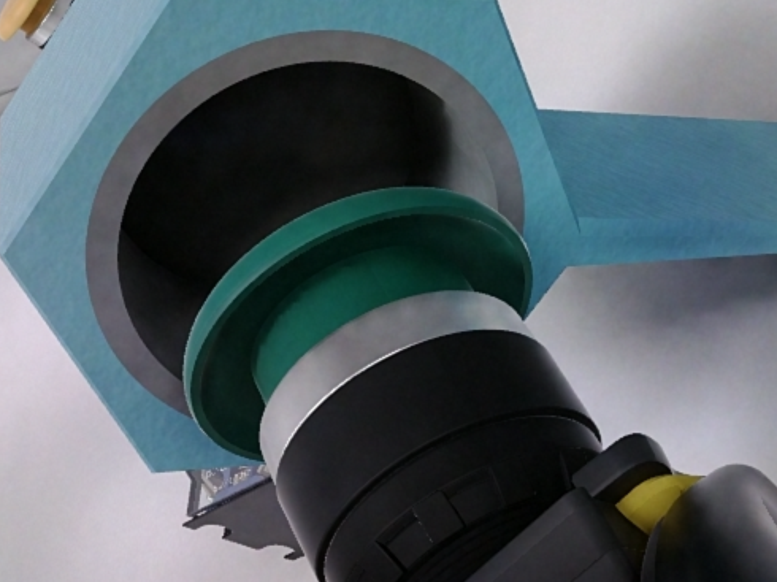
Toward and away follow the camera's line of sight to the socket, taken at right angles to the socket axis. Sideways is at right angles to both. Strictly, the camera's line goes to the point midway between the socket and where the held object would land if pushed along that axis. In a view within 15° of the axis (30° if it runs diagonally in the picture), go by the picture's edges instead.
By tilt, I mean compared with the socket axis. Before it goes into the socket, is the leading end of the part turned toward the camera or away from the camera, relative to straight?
toward
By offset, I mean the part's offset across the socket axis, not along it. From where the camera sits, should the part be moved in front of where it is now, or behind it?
in front
